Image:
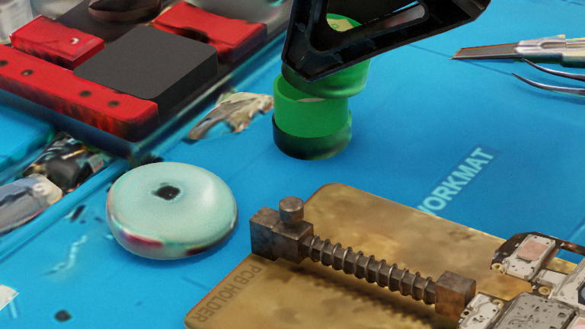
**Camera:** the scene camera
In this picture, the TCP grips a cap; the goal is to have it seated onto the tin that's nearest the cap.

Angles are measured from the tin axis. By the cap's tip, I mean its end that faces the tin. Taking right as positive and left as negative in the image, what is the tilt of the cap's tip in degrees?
-12°

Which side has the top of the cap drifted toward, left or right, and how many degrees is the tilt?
Right, 12°

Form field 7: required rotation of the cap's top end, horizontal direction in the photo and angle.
Left, 12°

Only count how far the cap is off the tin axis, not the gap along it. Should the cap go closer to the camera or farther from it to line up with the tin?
Farther

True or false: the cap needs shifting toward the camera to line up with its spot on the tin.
False

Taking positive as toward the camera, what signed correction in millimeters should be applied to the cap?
-2 mm

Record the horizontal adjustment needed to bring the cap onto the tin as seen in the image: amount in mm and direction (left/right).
5 mm left

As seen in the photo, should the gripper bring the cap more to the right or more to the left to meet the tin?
It should bring it more to the left.
